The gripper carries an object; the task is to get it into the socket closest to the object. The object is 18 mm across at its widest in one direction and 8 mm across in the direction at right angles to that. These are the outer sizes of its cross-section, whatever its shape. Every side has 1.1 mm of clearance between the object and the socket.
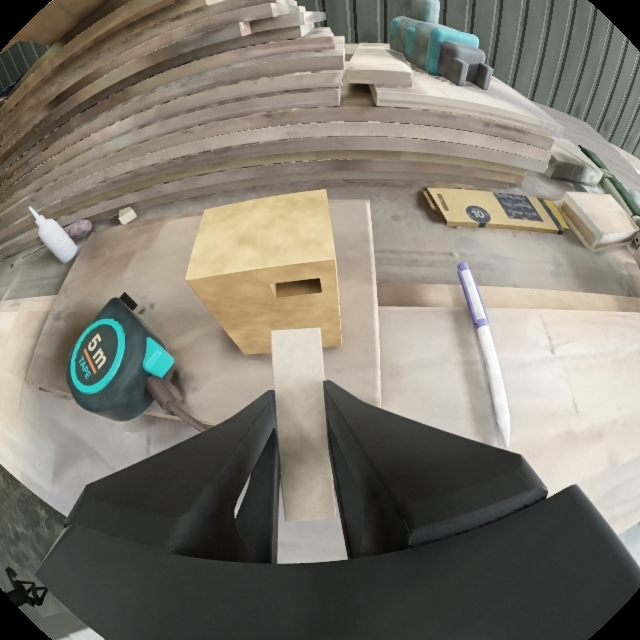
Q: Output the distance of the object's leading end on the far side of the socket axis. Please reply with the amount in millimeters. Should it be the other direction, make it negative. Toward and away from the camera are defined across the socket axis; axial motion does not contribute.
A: 0

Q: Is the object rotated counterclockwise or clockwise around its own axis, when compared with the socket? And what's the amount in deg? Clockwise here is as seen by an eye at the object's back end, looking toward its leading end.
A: 7 deg clockwise

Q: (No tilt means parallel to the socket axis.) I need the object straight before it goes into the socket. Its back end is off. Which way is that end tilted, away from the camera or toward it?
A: Away from the camera.

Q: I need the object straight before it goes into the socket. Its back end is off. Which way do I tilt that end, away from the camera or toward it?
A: Toward the camera.

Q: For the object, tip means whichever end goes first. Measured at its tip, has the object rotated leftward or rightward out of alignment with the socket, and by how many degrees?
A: Leftward, 2°

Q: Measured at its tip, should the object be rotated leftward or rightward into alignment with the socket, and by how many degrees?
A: Rightward, 2°

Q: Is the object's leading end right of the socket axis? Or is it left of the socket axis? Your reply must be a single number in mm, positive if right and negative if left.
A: -1

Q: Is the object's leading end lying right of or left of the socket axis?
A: Left

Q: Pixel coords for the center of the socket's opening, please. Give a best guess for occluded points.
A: (296, 288)

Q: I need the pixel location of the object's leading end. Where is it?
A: (295, 331)

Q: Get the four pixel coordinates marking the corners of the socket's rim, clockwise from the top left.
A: (269, 284), (319, 277), (322, 292), (275, 298)

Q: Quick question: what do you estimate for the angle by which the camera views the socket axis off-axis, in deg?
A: 54

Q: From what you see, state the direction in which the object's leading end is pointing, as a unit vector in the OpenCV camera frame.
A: [-0.08, -0.96, 0.28]

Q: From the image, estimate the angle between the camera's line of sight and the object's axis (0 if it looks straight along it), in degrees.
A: 76

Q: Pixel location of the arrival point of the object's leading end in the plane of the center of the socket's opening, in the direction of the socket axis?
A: (294, 288)
